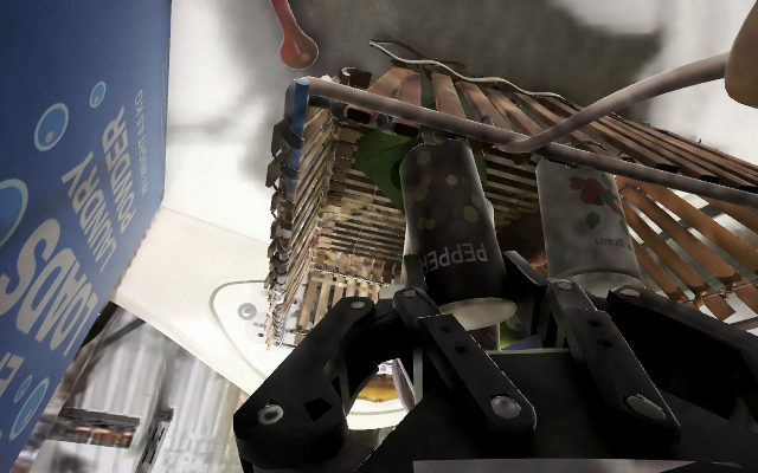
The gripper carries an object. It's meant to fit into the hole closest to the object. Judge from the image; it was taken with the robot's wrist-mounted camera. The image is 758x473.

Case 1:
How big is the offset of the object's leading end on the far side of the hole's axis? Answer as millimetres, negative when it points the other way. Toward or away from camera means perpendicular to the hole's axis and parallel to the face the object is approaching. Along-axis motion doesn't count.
-22

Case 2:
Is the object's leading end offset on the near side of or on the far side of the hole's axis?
near side

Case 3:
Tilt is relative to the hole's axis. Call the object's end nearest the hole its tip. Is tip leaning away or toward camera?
toward

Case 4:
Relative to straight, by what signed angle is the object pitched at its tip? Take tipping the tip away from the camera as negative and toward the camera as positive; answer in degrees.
+3°
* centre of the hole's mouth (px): (422, 176)
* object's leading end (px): (435, 163)
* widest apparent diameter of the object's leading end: 73 px
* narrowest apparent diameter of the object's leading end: 46 px
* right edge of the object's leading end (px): (471, 158)
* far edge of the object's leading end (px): (432, 185)
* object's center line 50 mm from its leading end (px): (452, 239)
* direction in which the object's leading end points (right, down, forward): [-0.09, -0.86, 0.50]
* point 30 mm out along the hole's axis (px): (420, 215)
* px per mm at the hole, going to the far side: 1.1
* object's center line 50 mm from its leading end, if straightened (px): (431, 238)
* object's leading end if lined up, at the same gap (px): (422, 187)
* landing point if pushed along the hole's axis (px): (435, 151)
